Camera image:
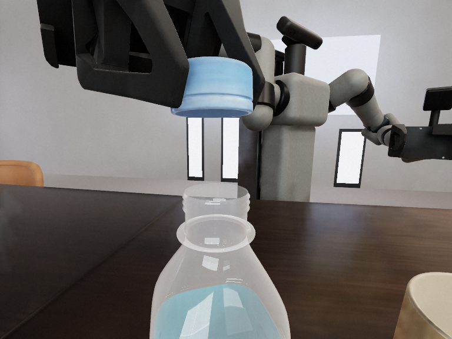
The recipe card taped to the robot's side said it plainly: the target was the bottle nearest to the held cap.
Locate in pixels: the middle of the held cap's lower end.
(212, 114)

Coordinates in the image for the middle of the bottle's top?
(216, 192)

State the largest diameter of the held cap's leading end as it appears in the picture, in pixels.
82 px

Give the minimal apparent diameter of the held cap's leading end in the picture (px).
10 px

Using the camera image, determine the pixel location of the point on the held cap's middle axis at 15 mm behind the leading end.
(211, 72)

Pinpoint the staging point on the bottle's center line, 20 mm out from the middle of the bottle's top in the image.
(216, 142)

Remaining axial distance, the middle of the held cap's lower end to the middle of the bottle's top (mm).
30.5 mm

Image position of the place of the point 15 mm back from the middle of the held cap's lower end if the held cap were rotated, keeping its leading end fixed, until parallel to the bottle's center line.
(212, 72)

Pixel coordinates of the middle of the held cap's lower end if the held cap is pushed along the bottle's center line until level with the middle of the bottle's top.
(212, 191)

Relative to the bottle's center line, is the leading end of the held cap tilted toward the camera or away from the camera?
Toward

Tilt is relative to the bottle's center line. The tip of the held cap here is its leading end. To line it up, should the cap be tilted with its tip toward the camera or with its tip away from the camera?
Tilt it 2.3° with its tip away from the camera.

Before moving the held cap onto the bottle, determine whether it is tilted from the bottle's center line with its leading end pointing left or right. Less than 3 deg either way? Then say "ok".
ok

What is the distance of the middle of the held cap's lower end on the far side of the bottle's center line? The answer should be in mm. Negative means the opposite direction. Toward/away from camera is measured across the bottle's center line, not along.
1.1
